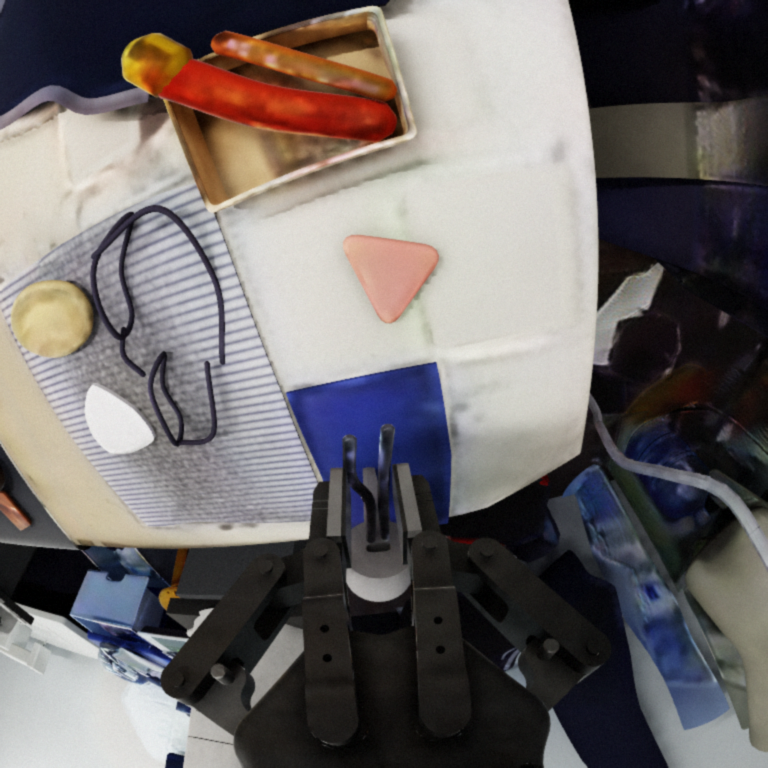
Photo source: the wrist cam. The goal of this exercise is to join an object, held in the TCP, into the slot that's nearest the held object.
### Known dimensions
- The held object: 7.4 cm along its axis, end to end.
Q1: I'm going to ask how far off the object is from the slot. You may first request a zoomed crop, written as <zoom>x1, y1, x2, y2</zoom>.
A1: <zoom>330, 480, 430, 580</zoom>
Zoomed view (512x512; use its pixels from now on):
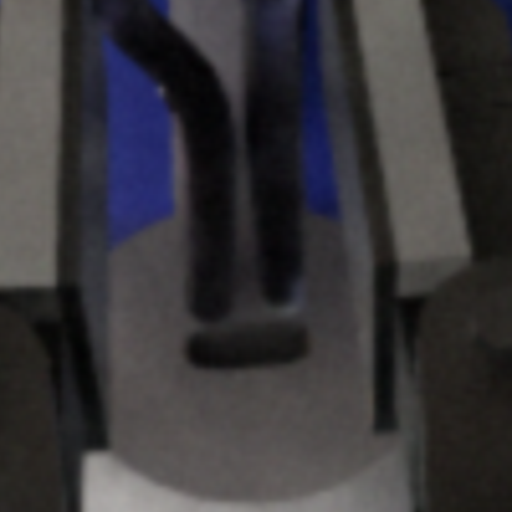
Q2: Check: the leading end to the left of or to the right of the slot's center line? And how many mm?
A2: 0.1 mm left
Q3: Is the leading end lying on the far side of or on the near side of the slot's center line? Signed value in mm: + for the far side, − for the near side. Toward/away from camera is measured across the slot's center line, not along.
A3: 3.1
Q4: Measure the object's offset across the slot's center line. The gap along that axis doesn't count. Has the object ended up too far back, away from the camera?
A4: Yes
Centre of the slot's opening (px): [248, 346]
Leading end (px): [247, 310]
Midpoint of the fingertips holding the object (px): [212, 63]
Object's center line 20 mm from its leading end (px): [245, 187]
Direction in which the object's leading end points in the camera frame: [0.00, 0.85, 0.53]
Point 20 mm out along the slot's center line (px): [248, 226]
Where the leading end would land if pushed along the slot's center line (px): [247, 320]
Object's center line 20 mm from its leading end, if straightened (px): [247, 188]
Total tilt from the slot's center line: 1°
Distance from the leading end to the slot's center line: 3.1 mm
